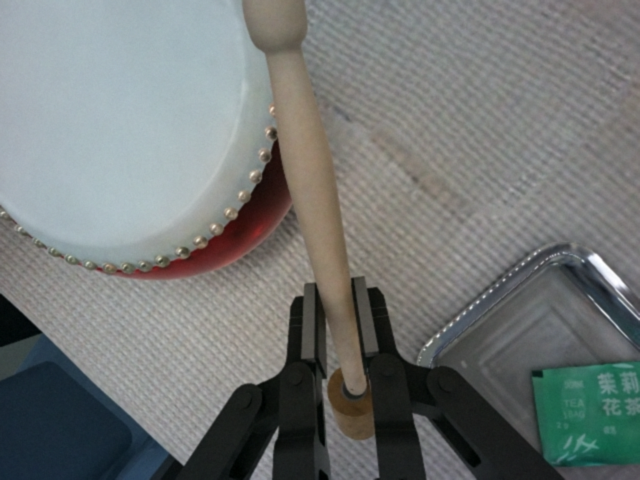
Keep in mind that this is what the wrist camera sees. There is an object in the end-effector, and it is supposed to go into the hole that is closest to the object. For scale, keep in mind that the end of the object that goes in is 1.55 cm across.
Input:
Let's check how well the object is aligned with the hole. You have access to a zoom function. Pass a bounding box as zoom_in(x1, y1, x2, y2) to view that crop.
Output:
zoom_in(300, 340, 400, 440)
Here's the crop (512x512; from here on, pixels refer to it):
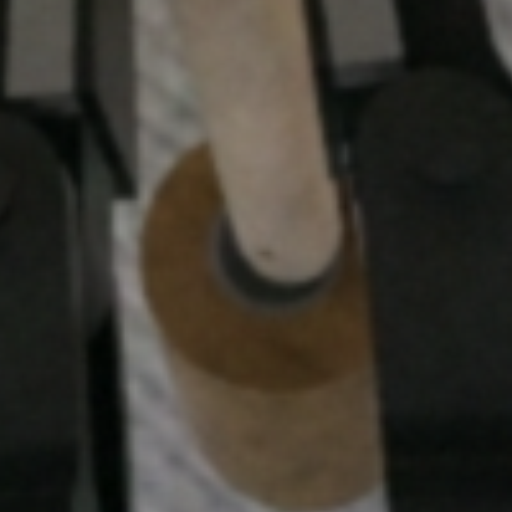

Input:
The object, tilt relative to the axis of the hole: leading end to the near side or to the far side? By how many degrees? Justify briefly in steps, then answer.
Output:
If it were straight, the object would be seen about 28° from end-on
It's seen about 19° from end-on
Its back end leans 28 - 19 = 9° to the near side, so its leading end points to the far side
Final answer: 9° to the far side

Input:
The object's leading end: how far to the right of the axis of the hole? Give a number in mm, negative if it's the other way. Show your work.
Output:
Leading end at (289, 231), hole at (274, 246)
Gap along the axis ≈ 3.2 mm
Pushed straight in, it lands at (291, 242)
Its miss has a component of 16.8 px right
Scale that way ≈ 6.64 px/mm
Offset = 16.8 / 6.64 = 2.5 mm
Final answer: 2.5
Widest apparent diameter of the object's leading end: 107 px
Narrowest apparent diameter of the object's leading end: 99 px
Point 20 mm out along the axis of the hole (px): (260, 174)
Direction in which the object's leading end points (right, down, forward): [0.17, 0.71, 0.68]
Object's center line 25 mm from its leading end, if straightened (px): (272, 139)
